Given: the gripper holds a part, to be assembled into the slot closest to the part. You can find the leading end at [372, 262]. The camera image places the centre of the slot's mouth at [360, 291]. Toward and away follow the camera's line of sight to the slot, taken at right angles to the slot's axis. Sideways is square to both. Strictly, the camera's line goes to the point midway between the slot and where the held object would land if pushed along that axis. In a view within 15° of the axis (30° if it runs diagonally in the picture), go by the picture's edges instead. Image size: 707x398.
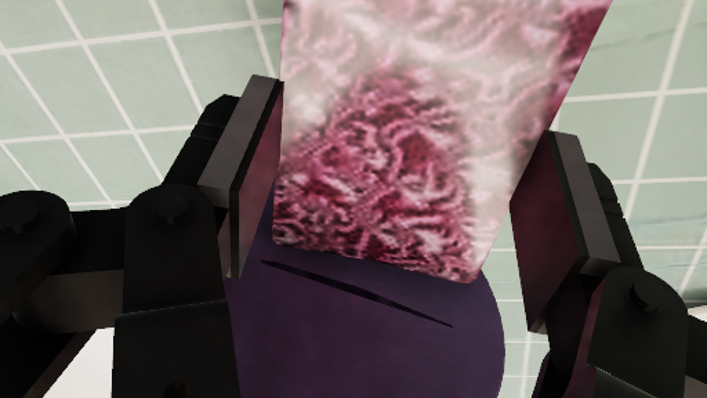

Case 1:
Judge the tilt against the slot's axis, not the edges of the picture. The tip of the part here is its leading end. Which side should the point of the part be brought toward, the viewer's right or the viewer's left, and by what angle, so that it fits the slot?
The viewer's left, 13°
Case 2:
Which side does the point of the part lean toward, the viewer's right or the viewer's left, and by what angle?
The viewer's right, 13°
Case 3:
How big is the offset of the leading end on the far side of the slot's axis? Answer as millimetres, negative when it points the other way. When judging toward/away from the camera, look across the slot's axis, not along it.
6.1
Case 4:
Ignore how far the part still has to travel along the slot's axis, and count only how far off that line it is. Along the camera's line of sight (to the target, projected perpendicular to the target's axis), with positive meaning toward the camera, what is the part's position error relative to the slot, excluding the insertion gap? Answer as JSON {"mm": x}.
{"mm": -6.1}
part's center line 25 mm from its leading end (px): [389, 198]
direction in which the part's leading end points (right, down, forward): [-0.14, 0.71, 0.69]
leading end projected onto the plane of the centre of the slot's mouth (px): [364, 273]
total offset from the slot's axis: 6.4 mm
